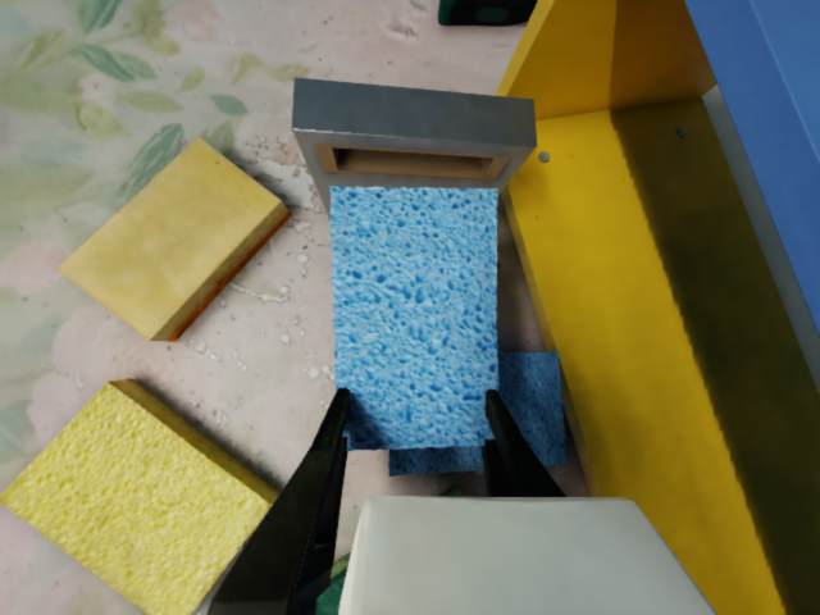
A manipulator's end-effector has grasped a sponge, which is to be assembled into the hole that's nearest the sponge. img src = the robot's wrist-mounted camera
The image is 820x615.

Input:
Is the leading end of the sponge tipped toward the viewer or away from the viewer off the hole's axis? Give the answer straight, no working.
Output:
toward

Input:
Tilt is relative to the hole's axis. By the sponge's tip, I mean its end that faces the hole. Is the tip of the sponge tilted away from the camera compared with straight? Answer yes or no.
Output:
no

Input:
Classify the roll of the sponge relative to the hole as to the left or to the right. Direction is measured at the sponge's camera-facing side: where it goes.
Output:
left

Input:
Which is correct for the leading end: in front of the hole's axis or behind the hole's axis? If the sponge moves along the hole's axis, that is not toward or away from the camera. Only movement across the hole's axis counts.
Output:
in front
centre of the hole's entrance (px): (413, 164)
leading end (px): (413, 192)
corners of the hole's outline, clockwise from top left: (331, 147), (494, 158), (482, 178), (337, 170)
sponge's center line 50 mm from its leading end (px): (415, 297)
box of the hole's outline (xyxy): [331, 147, 494, 178]
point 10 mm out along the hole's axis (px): (413, 183)
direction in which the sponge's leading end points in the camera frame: [-0.02, -1.00, -0.02]
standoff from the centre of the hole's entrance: 17 mm
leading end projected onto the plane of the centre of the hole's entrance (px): (413, 159)
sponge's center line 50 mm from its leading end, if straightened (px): (414, 295)
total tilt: 9°
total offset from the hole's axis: 4 mm
